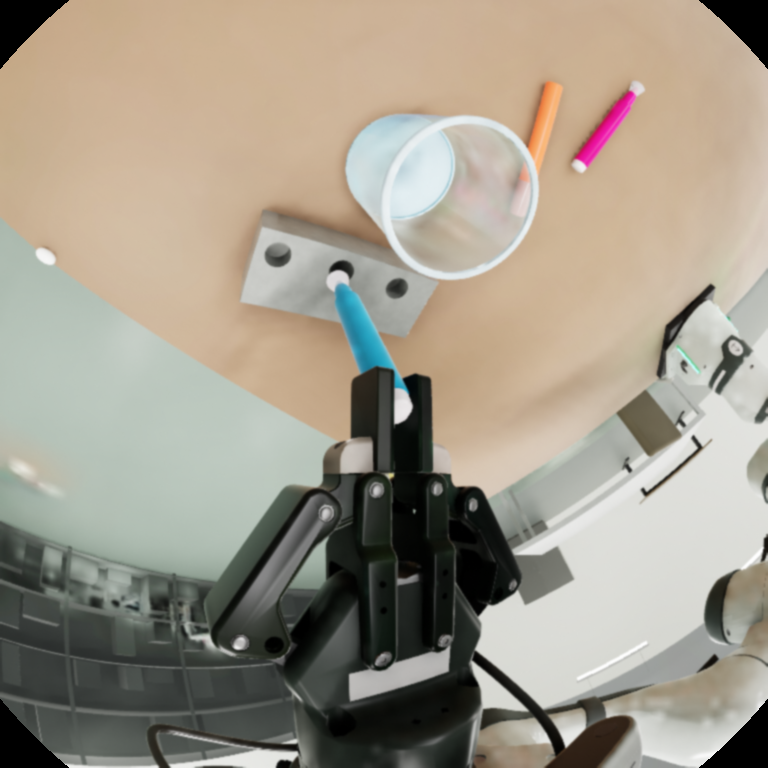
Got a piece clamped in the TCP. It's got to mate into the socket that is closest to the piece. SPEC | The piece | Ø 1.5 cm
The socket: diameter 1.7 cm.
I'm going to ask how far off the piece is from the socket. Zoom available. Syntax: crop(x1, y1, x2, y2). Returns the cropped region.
crop(270, 230, 380, 340)
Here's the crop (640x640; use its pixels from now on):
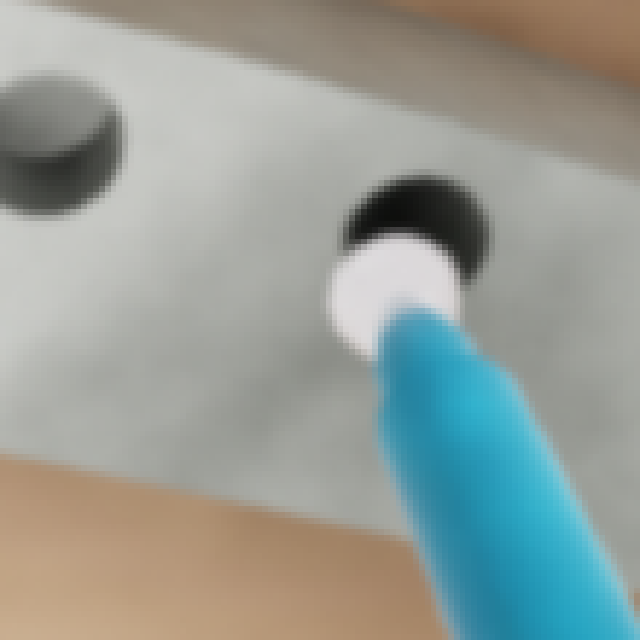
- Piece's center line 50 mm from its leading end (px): (482, 493)
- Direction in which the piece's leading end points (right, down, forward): [-0.28, -0.63, 0.72]
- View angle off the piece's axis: 25 degrees
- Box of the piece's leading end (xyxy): [331, 233, 451, 344]

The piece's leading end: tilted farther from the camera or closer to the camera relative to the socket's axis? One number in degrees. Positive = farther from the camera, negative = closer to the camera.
5

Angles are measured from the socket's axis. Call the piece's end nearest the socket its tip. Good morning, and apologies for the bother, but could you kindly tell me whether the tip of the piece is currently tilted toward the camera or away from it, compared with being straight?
Away
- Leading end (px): (391, 289)

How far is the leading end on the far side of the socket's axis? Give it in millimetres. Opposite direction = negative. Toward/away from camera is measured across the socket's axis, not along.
2.7

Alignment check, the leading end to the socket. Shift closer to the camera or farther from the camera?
Closer
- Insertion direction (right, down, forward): [-0.29, -0.69, 0.66]
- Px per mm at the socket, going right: 8.8
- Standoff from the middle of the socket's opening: 2.9 mm
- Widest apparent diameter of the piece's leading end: 123 px
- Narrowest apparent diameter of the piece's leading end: 109 px
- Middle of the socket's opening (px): (415, 243)

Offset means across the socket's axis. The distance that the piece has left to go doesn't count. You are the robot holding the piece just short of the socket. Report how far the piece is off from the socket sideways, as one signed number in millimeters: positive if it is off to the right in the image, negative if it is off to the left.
-4.6 mm

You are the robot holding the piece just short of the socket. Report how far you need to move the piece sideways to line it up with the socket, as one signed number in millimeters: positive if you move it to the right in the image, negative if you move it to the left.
+4.6 mm
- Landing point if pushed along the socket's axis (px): (386, 278)
